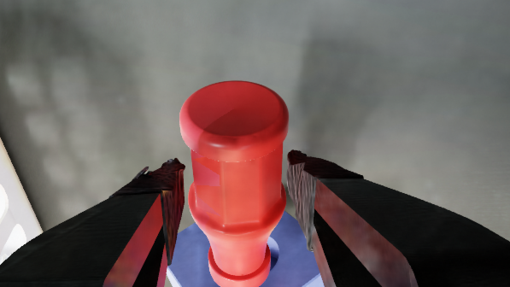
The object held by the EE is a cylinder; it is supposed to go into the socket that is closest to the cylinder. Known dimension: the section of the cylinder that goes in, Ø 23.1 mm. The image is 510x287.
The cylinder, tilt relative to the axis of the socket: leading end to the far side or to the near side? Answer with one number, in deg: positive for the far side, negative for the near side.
13
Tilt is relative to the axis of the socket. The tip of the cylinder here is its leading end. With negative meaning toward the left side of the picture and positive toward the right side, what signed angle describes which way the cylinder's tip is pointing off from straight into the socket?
-12°
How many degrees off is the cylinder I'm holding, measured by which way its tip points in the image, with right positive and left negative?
-12°
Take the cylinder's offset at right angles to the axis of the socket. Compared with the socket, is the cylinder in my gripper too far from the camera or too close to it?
It's too close to the camera.
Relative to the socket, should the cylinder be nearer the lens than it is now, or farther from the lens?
Farther
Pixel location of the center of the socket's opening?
[247, 257]
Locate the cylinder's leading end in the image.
[239, 266]
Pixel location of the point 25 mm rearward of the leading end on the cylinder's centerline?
[238, 223]
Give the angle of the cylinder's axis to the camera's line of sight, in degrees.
35
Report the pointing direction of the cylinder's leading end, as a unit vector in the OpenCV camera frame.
[0.03, 0.81, 0.59]
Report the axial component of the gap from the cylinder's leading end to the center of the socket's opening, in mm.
14
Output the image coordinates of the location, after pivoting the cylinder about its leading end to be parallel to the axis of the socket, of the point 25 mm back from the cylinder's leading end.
[220, 216]
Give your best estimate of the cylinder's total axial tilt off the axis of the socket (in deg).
18
